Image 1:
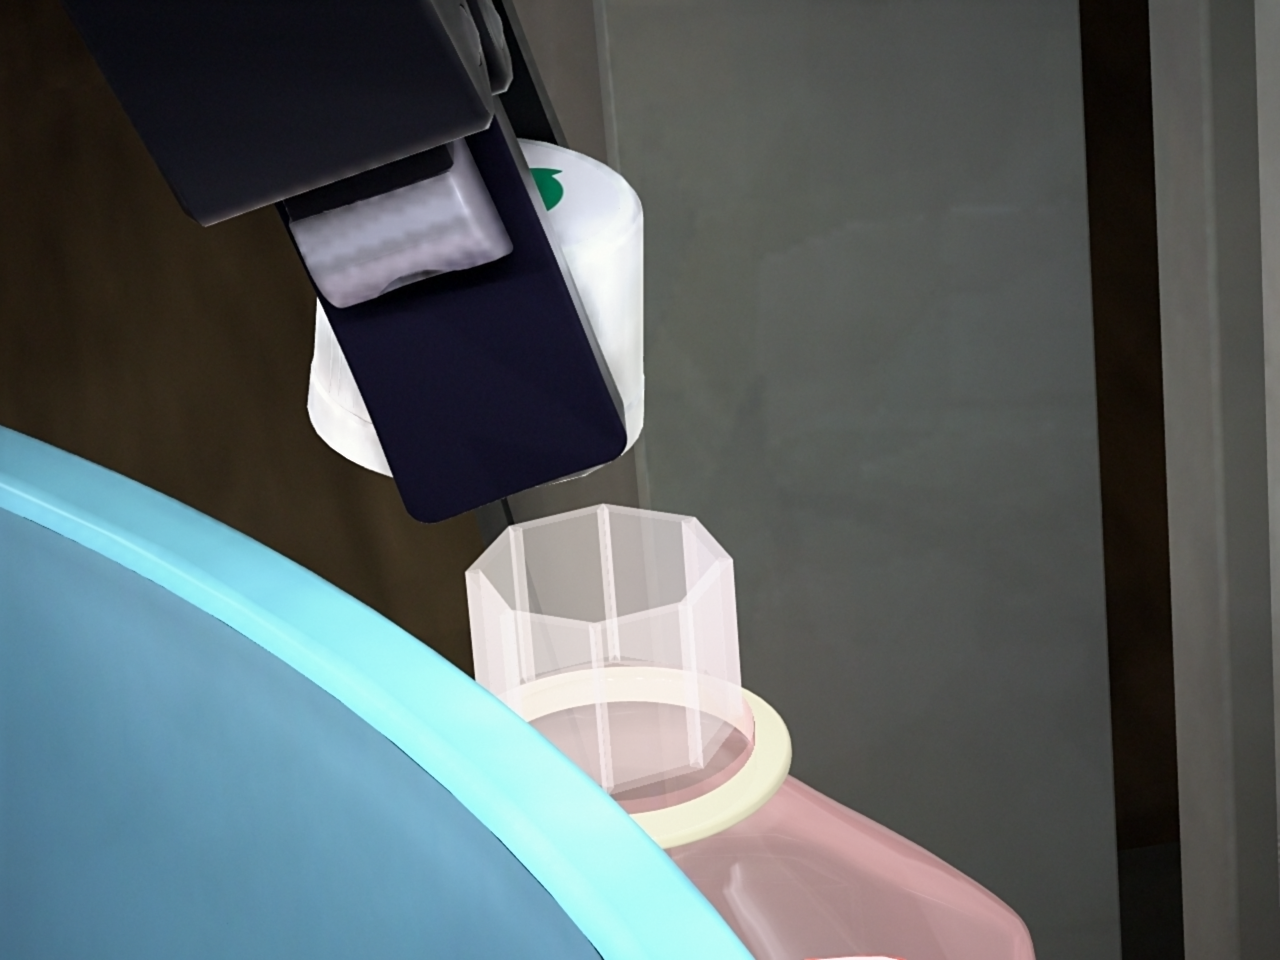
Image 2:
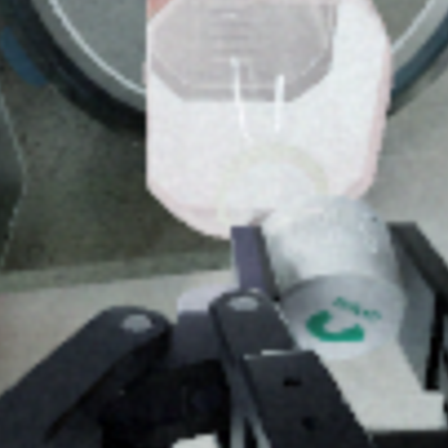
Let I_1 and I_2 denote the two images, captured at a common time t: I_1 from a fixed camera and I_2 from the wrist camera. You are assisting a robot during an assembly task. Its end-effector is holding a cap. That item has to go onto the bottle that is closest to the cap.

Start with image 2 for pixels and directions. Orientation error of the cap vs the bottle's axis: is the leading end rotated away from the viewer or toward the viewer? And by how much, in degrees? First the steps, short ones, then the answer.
Leading end at [318, 242]
20 mm back along its center line: [331, 309]
If it were straight, that would be at [332, 302]
The difference has a component of 7.4 px away from the viewer
At about 3.39 px/mm, that's 7.4 / 3.39 = 2.2 mm
Its back end leans asin(2.2 / 20) = 6° that way, so its leading end points toward the viewer
Answer: 6 degrees toward
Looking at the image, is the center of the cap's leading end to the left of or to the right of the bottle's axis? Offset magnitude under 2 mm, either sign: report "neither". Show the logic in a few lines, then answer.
Leading end at [318, 242], bottle at [280, 243]
Gap along the axis ≈ 13.1 mm
Pushed straight on, it lands at [311, 209]
Its miss has a component of 36.0 px to the right
Scale that way ≈ 4.0 px/mm
Offset = 36.0 / 4.0 = 9.0 mm
Answer: right
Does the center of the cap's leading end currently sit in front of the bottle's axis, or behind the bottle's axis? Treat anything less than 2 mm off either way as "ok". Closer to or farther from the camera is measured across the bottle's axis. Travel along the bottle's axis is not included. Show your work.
Image 2: leading end at [318, 242], bottle at [280, 243]
Image 1: leading end at [475, 419], bottle at [598, 564]
Let g be the gap along the axis, d the offset away from image 2's camera, and s the offset to the right in image 2
s ≈ 9.0 mm
In image 2 it looks 1.2 mm out along the axis: 0.63 g + 0.77 d - 0.03 s = 1.2
In image 1 it looks -10.5 mm across the axis (right is positive): 0.98 d - 0.21 s = -10.5
Solving: g = 13.1 mm, d = -8.8 mm
Answer: in front
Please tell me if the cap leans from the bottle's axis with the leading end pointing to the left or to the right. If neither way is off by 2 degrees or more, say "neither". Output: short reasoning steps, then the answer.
Leading end at [318, 242]
20 mm back along its center line: [331, 309]
If it were straight, that would be at [332, 302]
The difference has a component of 1.8 px to the left
At about 4.78 px/mm, that's 1.8 / 4.78 = 0.4 mm
Its back end leans asin(0.4 / 20) = 1° that way, so its leading end points to the right
Answer: neither
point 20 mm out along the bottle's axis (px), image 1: [582, 376]
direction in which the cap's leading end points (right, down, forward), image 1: [-0.04, 0.89, 0.45]
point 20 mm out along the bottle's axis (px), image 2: [289, 296]
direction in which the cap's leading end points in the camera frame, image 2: [0.00, -0.67, 0.74]
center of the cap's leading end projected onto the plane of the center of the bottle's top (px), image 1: [487, 540]
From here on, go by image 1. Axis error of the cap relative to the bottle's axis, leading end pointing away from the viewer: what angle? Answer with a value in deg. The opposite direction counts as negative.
0
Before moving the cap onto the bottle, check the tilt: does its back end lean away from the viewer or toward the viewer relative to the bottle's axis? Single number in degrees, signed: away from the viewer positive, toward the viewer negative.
0
